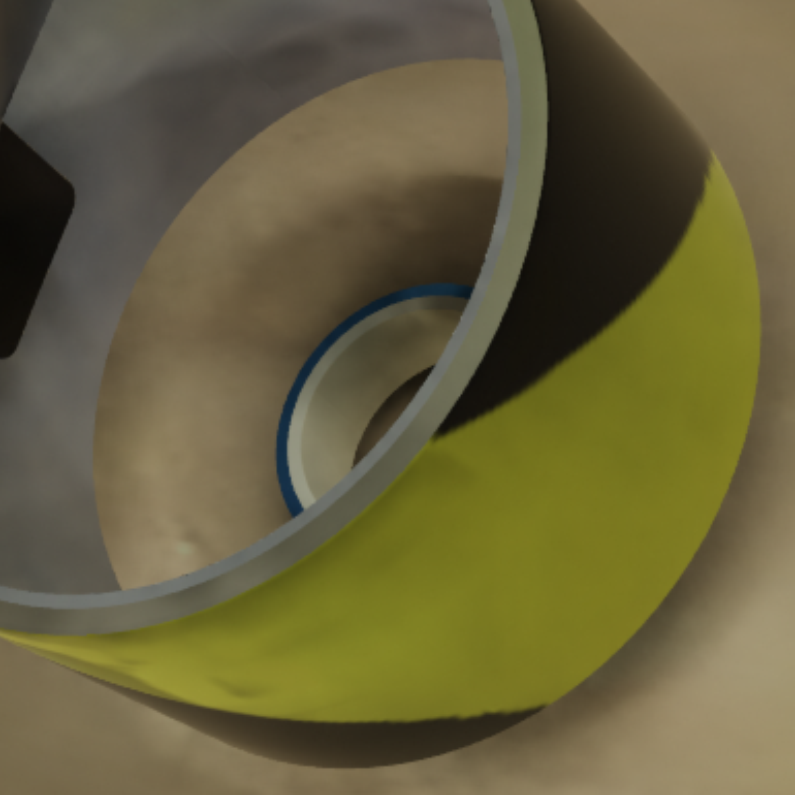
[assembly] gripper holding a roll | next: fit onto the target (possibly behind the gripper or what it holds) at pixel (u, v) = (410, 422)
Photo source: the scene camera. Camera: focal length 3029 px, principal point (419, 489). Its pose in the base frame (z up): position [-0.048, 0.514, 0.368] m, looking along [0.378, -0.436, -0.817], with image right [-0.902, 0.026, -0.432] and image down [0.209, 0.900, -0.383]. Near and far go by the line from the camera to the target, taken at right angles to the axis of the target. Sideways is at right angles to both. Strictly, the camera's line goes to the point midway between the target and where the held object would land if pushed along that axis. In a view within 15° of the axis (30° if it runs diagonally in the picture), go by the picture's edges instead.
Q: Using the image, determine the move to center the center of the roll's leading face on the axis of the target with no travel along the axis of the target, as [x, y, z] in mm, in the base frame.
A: [1.0, 1.4, 0.0]
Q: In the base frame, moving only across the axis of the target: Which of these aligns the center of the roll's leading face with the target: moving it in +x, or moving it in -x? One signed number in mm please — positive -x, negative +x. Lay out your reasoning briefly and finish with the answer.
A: Move down in the image ≈ 1.7 mm, along [0.77, 0.63, 0.00]
Move away from the camera ≈ -0.5 mm, along [0.63, -0.77, 0.00]
x: 1.7 × 0.77 + -0.5 × 0.63 = 1.0 mm
=> -1.0
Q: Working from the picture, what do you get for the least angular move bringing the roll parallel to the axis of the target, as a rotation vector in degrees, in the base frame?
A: [4, -2, 0]
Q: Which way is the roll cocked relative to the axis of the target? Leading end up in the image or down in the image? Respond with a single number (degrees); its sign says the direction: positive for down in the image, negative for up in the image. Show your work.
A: Leading end at (393, 385)
50 mm back along its center line: (152, 211)
If it were straight, that would be at (166, 172)
The difference has a component of 38.1 px down in the image
At about 10.4 px/mm, that's 38.1 / 10.4 = 3.7 mm
Its rear end leans asin(3.7 / 50) = 4° that way, so its leading end points up in the image
=> -4
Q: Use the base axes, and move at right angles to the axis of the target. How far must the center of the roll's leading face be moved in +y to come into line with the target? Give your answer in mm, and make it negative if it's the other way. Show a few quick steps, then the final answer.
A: Move down in the image ≈ 1.7 mm, along [0.77, 0.63, 0.00]
Move away from the camera ≈ -0.5 mm, along [0.63, -0.77, 0.00]
y: 1.7 × 0.63 + -0.5 × -0.77 = 1.5 mm
=> 1.5
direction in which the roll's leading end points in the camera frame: [0.46, 0.31, 0.84]
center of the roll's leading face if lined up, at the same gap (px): (385, 399)
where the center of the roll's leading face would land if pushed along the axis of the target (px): (418, 408)
